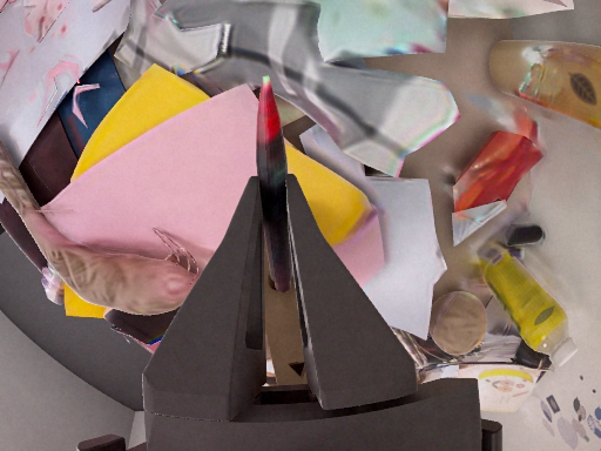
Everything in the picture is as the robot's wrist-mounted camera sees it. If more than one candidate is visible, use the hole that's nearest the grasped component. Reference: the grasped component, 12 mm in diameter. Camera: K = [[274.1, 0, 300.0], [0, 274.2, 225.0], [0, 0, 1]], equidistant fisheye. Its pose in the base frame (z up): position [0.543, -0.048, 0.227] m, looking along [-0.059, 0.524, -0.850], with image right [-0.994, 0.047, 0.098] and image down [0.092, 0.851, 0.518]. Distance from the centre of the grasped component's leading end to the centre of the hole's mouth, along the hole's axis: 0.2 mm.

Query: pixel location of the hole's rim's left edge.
(267, 279)

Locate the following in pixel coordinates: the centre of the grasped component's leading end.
(283, 292)

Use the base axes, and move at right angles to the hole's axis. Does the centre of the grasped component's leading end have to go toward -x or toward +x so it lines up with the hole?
+x

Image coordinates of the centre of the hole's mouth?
(279, 279)

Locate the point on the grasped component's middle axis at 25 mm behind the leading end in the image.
(280, 266)

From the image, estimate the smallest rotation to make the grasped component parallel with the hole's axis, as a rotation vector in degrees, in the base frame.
[-13, 0, -3]

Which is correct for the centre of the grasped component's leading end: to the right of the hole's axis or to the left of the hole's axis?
Right

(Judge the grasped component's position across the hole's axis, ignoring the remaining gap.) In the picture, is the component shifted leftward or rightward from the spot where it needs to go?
It's shifted rightward.

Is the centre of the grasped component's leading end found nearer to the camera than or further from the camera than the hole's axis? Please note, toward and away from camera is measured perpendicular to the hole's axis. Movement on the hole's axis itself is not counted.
Nearer

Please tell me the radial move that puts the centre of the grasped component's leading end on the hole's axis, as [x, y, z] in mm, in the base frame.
[2.1, -3.6, -6.9]

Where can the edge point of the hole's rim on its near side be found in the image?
(278, 290)

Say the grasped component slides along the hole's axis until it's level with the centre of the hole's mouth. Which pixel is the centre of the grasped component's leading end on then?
(283, 292)

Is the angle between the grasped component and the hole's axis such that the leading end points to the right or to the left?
Right

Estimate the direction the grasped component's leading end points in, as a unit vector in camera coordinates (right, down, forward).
[0.01, 0.71, 0.70]

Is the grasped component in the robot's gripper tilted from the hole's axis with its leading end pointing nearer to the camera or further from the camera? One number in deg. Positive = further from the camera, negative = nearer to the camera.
-13

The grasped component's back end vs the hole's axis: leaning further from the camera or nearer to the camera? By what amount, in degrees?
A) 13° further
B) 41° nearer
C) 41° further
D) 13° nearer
A
